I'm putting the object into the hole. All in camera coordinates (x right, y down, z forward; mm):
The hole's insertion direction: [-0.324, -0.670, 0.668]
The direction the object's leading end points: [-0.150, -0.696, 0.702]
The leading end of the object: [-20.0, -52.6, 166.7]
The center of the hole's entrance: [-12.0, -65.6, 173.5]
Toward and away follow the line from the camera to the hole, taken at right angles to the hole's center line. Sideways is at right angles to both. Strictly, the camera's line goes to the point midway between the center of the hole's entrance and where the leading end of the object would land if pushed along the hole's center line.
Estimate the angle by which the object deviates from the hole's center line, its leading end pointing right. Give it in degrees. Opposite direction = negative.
9.2
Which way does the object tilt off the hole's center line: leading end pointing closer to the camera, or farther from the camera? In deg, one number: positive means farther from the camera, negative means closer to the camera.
4.7
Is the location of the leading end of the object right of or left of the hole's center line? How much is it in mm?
left, 13 mm
